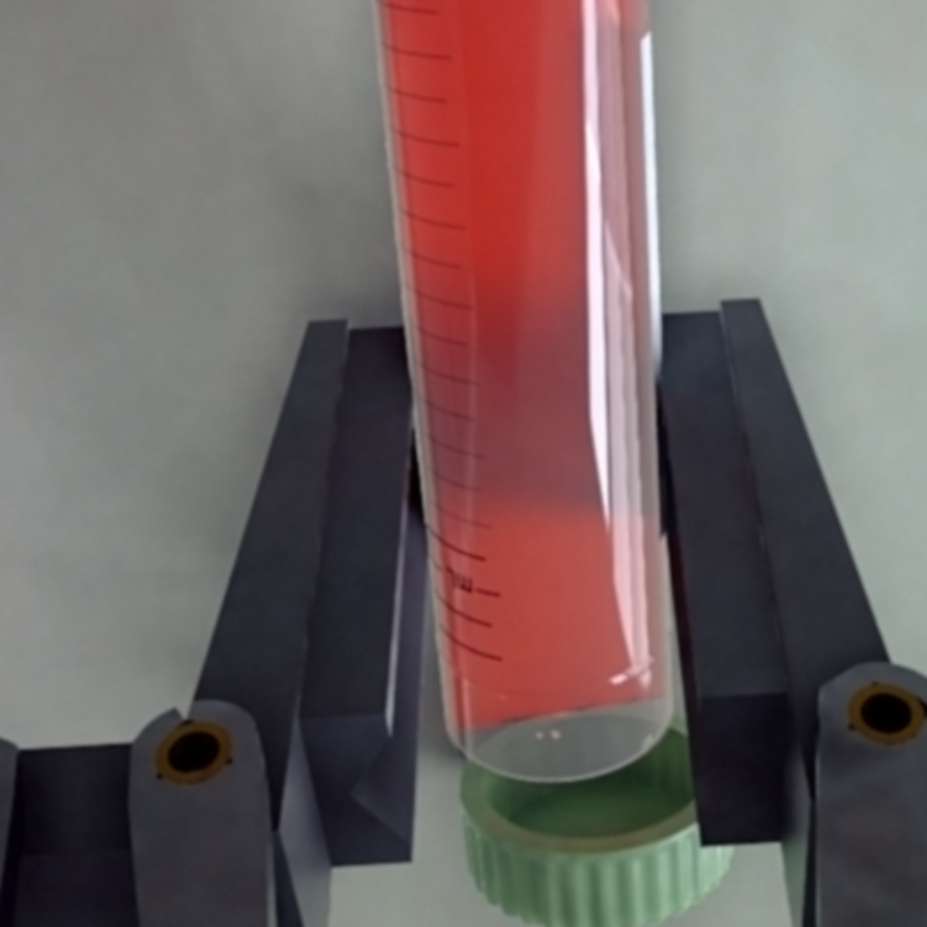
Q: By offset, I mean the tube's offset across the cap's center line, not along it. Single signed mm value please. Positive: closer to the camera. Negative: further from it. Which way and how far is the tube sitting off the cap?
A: 4.4
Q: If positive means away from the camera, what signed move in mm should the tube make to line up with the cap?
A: +4.4 mm
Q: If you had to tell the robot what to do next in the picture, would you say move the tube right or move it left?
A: I'd say move it right.
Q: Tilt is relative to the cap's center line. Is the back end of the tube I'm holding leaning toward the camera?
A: Yes.
